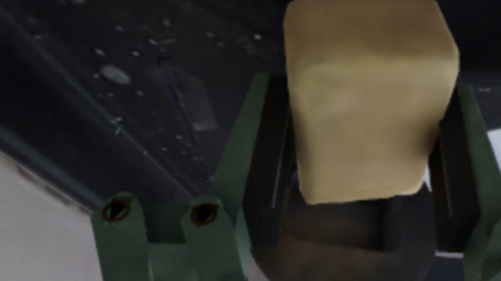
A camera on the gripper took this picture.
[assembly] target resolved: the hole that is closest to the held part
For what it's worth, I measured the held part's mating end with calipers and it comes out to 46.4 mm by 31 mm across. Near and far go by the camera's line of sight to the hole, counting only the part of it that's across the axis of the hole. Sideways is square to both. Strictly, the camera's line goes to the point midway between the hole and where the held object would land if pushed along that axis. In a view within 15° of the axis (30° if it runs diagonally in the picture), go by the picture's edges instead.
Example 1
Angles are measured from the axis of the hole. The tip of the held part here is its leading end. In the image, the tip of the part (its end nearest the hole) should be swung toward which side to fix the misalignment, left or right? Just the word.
left

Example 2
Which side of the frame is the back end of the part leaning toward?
Left

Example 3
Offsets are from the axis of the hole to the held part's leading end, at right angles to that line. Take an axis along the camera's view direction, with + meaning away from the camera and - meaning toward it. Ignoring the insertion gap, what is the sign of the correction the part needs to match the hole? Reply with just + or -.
-

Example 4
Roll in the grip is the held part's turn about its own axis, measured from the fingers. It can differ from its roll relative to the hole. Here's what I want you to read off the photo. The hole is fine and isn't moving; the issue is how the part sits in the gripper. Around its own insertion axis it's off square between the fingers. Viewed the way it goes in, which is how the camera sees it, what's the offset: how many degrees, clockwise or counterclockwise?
10 degrees counterclockwise

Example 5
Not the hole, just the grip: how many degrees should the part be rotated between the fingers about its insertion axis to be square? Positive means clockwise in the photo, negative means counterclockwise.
10°

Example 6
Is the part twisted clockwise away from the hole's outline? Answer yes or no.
No

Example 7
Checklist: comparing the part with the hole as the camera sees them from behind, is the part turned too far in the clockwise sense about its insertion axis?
No
